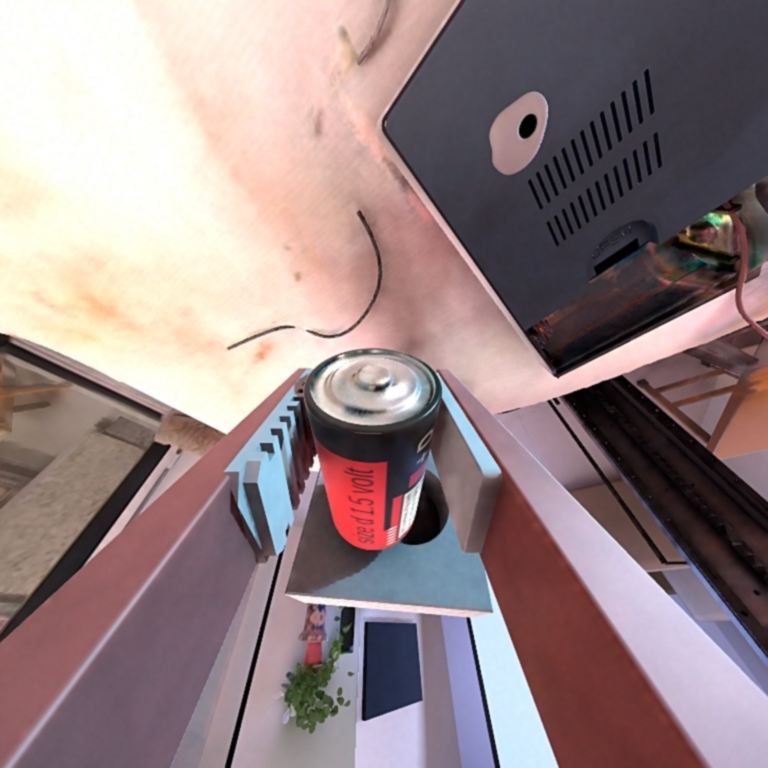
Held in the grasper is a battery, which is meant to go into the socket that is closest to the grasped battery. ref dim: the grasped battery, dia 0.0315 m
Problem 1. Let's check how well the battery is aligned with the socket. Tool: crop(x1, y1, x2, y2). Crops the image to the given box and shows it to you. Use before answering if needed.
crop(210, 360, 530, 680)
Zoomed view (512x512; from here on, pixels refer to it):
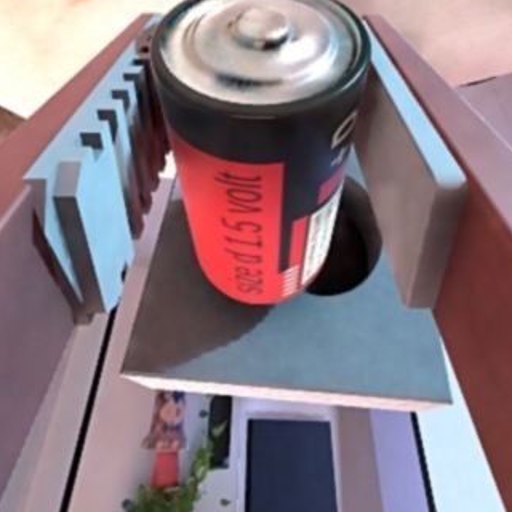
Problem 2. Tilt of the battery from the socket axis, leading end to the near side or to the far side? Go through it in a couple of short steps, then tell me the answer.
If it were straight, the battery would be seen about 20° from end-on
It's seen about 26° from end-on
Its rear end leans 26 - 20 = 6° to the far side, so its leading end points to the near side
Answer: Near side
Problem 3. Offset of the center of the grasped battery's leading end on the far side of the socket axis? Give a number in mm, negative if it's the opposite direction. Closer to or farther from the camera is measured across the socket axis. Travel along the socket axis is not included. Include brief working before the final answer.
Leading end at (262, 227), socket at (320, 223)
Gap along the axis ≈ 9.5 mm
Pushed straight in, it lands at (263, 242)
Its miss has a component of 25.4 px to the near side
Scale that way ≈ 4.09 px/mm
Offset = 25.4 / 4.09 = 6.2 mm
Answer: -6.2
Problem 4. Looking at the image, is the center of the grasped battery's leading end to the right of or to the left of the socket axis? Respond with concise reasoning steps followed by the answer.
Leading end at (262, 227), socket at (320, 223)
Gap along the axis ≈ 9.5 mm
Pushed straight in, it lands at (263, 242)
Its miss has a component of 54.9 px left
Scale that way ≈ 3.89 px/mm
Offset = 54.9 / 3.89 = 14.1 mm
Answer: Left
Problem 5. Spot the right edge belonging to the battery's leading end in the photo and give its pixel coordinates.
(329, 235)
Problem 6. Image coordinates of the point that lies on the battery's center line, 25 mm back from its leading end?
(262, 164)
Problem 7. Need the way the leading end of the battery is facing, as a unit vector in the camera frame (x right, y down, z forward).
[-0.02, 0.80, 0.60]
